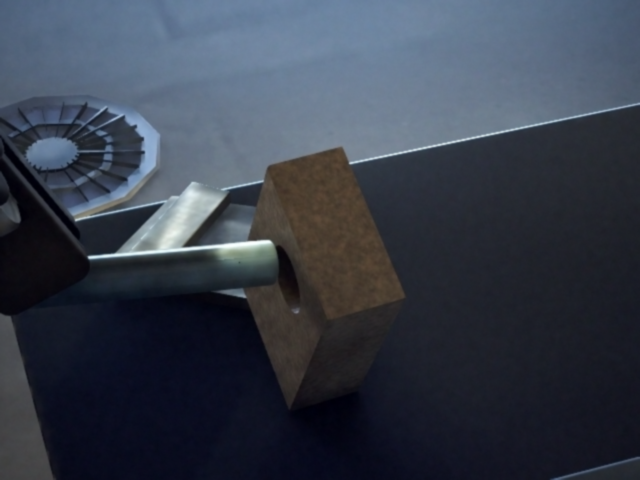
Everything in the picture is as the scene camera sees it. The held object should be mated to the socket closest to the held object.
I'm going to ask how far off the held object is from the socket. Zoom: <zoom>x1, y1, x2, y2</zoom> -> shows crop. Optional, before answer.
<zoom>110, 130, 390, 410</zoom>
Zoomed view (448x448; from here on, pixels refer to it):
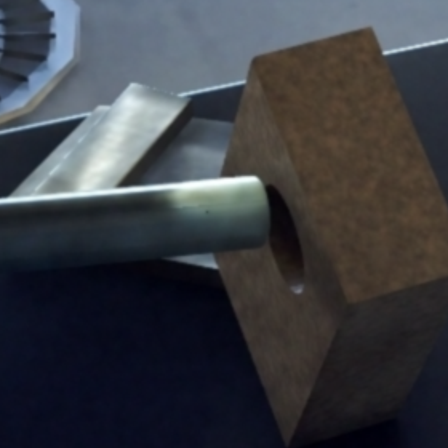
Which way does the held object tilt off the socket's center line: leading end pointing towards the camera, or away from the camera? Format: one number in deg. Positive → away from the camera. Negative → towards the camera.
3.6
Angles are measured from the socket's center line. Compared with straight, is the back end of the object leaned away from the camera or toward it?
Toward the camera
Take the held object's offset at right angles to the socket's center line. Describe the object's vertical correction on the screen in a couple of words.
Move it down
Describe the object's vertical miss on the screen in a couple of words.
Too far up
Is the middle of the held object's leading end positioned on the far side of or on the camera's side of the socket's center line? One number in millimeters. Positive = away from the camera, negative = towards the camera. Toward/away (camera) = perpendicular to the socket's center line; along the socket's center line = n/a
-2.8
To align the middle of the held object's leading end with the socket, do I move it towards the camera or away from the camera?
away
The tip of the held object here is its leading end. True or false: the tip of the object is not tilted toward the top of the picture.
True
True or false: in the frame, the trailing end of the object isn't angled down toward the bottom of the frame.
True
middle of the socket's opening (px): [283, 238]
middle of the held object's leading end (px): [259, 211]
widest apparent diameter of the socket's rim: 113 px
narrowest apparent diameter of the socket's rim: 30 px
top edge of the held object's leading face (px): [255, 175]
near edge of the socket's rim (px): [297, 235]
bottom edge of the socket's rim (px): [298, 293]
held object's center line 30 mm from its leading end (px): [45, 232]
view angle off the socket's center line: 74.7°
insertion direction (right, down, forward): [0.92, -0.26, 0.29]
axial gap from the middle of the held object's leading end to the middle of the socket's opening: 3.0 mm
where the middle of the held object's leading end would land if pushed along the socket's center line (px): [279, 206]
